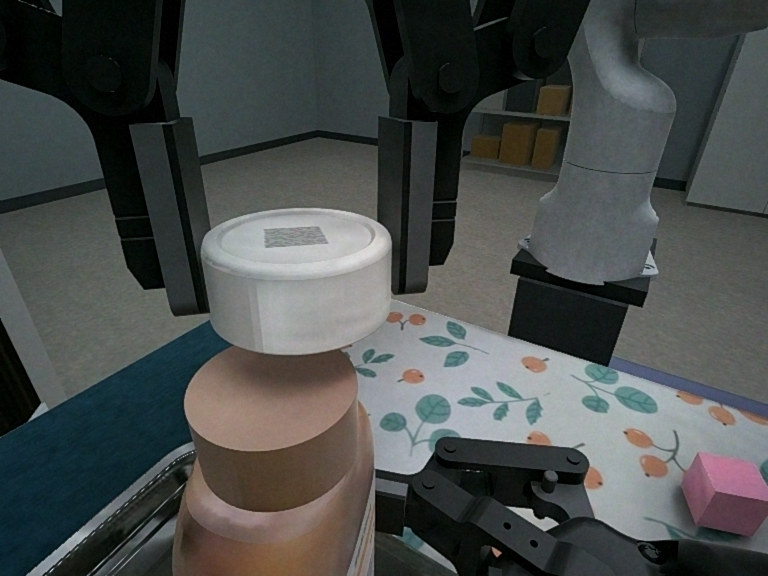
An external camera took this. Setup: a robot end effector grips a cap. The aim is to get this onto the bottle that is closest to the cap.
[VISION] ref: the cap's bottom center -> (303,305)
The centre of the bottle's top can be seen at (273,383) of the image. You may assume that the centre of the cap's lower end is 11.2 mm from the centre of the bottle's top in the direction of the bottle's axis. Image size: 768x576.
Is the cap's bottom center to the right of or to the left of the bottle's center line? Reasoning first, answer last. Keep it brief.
Bottom at (303,305), bottle at (273,383)
Gap along the axis ≈ 11.2 mm
Pushed straight on, it lands at (306,343)
Its miss has a component of 36.7 px right
Scale that way ≈ 4.39 px/mm
Offset = 36.7 / 4.39 = 8.4 mm
=> right
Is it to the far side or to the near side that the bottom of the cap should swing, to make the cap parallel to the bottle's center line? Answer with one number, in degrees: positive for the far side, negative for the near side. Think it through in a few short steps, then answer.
Bottom at (303,305)
10 mm back along its center line: (300,266)
If it were straight, that would be at (300,267)
The difference has a component of 0.9 px to the far side
At about 1.98 px/mm, that's 0.9 / 1.98 = 0.5 mm
Its top leans asin(0.5 / 10) = 3° that way, so its bottom points to the near side
=> 3
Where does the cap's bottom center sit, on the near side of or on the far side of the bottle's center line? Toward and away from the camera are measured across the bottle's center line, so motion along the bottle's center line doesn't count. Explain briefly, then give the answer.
Bottom at (303,305), bottle at (273,383)
Gap along the axis ≈ 11.2 mm
Pushed straight on, it lands at (306,343)
Its miss has a component of 34.6 px to the far side
Scale that way ≈ 2.67 px/mm
Offset = 34.6 / 2.67 = 13.0 mm
=> far side
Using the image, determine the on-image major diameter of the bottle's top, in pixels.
176
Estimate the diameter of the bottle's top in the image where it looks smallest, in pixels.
112
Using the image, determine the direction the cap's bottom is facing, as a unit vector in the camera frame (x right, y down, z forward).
[-0.02, 0.89, 0.45]
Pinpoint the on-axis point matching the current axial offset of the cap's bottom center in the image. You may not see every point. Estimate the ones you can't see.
(268,341)
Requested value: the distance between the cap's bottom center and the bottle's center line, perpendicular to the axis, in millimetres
15.4
